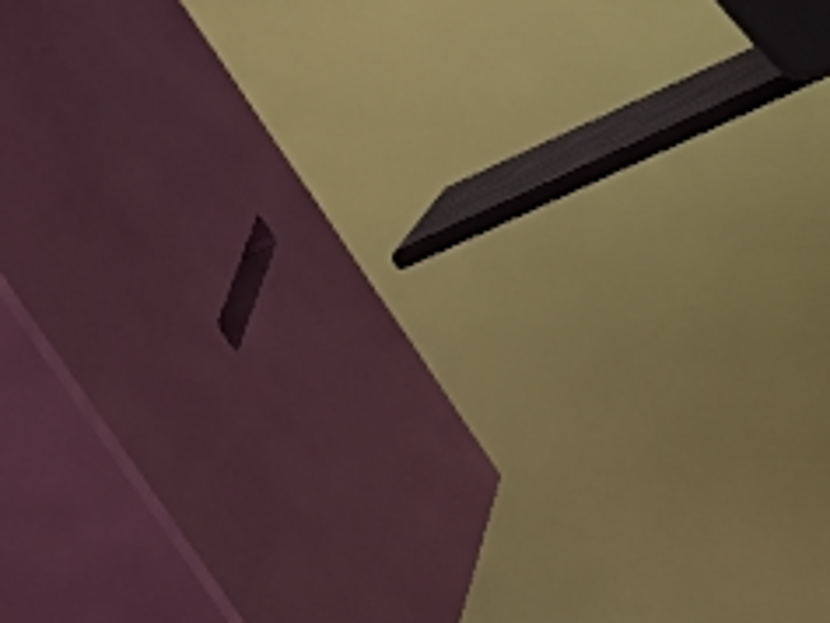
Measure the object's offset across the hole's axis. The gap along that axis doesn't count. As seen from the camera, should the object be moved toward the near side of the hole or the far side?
near
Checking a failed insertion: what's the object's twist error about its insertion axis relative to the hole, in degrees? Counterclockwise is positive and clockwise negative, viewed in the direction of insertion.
-11°
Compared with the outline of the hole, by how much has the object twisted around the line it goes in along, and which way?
Clockwise, 11°.
